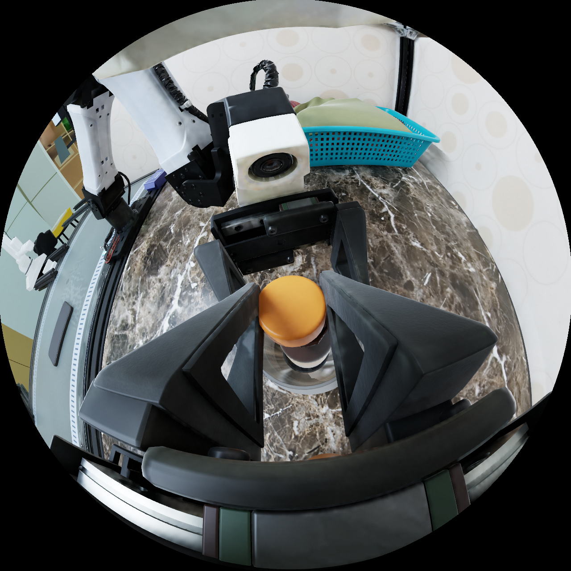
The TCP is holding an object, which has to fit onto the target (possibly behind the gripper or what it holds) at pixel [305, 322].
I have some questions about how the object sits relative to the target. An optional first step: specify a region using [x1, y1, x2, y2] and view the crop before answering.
[240, 270, 350, 380]
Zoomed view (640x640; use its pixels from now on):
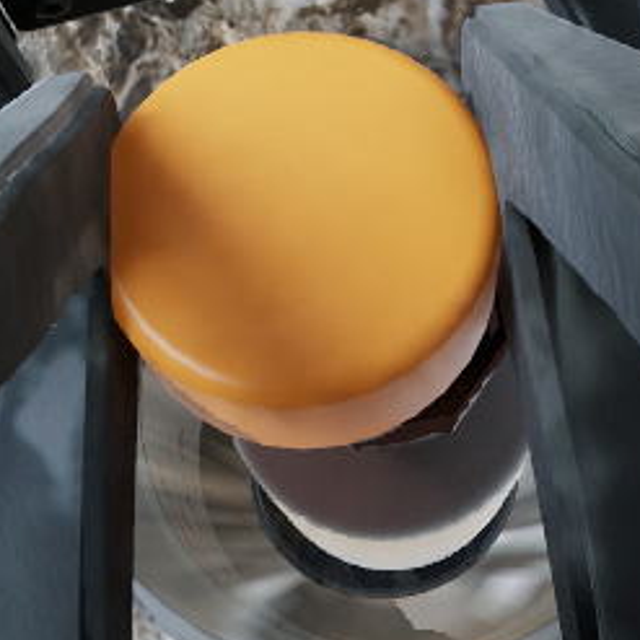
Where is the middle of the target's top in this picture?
(379, 303)
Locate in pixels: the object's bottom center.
(308, 267)
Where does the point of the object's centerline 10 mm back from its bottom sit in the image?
(296, 219)
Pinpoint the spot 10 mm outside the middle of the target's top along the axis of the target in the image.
(377, 272)
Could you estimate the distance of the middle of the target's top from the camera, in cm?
11.7 cm
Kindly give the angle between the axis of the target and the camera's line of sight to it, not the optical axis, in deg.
17°
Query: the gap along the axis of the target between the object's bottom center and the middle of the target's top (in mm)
16.5 mm
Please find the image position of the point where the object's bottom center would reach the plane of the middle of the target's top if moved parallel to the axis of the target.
(321, 319)
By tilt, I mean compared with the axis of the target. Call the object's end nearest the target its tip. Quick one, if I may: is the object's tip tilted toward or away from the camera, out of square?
Toward
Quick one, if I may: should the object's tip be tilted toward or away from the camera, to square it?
Away
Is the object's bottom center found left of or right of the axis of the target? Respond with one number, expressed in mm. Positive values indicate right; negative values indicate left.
-6.0
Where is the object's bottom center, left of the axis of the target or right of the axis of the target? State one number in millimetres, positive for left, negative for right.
6.0
